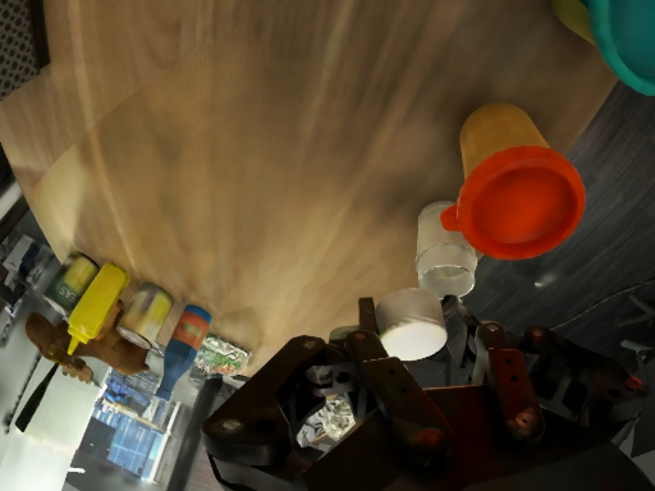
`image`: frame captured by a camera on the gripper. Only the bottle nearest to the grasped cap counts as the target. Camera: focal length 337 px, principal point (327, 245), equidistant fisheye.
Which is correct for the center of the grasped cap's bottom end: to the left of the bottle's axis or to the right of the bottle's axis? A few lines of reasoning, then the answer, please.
Leading end at (407, 310), bottle at (446, 283)
Gap along the axis ≈ 15.5 mm
Pushed straight on, it lands at (409, 284)
Its miss has a component of 36.9 px to the left
Scale that way ≈ 1.93 px/mm
Offset = 36.9 / 1.93 = 19.1 mm
Answer: Left

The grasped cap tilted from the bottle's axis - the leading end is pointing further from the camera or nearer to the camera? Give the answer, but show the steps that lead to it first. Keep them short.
If it were straight, the grasped cap would be seen about 58° from end-on
It's seen about 53° from end-on
Its rear end leans 58 - 53 = 5° nearer to the camera, so its leading end points further from the camera
Answer: Further

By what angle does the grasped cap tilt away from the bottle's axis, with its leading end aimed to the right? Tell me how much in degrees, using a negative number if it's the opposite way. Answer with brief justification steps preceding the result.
Leading end at (407, 310)
20 mm back along its center line: (413, 344)
If it were straight, that would be at (404, 346)
The difference has a component of 8.7 px to the right
At about 2.18 px/mm, that's 8.7 / 2.18 = 4.0 mm
Its rear end leans asin(4.0 / 20) = 12° that way, so its leading end points to the left
Answer: -12

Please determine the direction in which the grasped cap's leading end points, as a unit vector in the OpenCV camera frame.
[0.03, -0.65, 0.76]

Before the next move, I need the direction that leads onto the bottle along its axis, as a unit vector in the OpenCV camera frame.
[0.21, -0.73, 0.65]

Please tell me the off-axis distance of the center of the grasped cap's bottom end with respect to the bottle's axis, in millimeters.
19.2 mm
